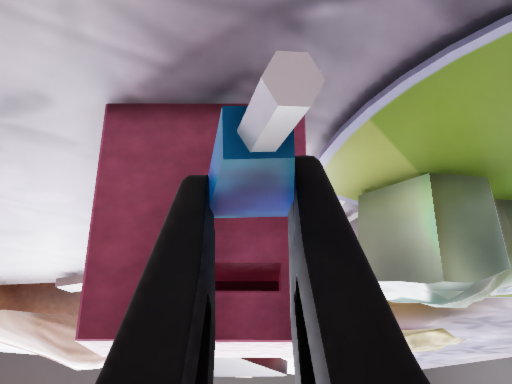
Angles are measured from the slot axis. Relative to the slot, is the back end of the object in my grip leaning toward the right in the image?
Yes

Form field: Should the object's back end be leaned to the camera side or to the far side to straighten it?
The back end should be leaned 14° to the far side.

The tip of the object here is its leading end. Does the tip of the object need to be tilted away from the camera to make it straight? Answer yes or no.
no

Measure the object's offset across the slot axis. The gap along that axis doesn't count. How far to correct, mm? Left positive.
2 mm

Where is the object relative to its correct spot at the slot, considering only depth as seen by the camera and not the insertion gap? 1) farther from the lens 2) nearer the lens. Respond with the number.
1

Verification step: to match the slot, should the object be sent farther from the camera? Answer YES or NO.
NO

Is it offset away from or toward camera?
Away
